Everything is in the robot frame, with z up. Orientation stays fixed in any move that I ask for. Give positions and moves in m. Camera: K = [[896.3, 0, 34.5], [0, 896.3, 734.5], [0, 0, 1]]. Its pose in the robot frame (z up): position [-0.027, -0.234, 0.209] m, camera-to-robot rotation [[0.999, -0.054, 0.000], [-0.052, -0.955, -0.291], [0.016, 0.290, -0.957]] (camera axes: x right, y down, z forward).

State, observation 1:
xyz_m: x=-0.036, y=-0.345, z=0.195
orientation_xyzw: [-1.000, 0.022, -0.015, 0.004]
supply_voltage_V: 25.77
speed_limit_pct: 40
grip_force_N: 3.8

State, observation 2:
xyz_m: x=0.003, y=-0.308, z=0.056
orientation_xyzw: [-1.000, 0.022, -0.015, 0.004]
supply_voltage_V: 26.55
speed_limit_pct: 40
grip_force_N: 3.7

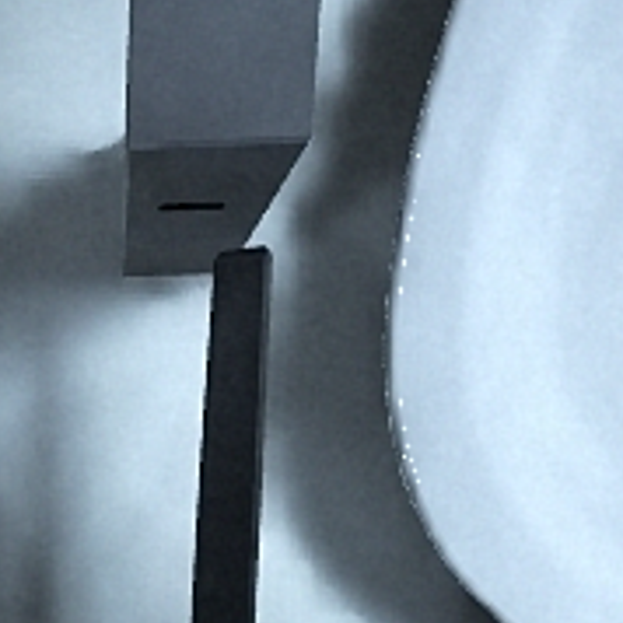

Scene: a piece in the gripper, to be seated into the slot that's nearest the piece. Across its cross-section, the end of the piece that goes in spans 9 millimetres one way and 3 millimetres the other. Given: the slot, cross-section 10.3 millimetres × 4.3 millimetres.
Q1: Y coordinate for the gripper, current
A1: -0.308
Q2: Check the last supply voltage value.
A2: 26.55 V
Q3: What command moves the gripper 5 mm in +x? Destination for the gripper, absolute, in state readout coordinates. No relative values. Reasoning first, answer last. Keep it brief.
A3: Now at x=0.003, y=-0.308, z=0.056
Move by x=0.005, y=0.000, z=0.000
x: 0.003 + 0.005 = 0.008
y: -0.308 + 0.000 = -0.308
z: 0.056 + 0.000 = 0.056
Answer: x=0.008, y=-0.308, z=0.056
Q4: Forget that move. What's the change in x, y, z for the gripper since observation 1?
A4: x=0.039, y=0.037, z=-0.139
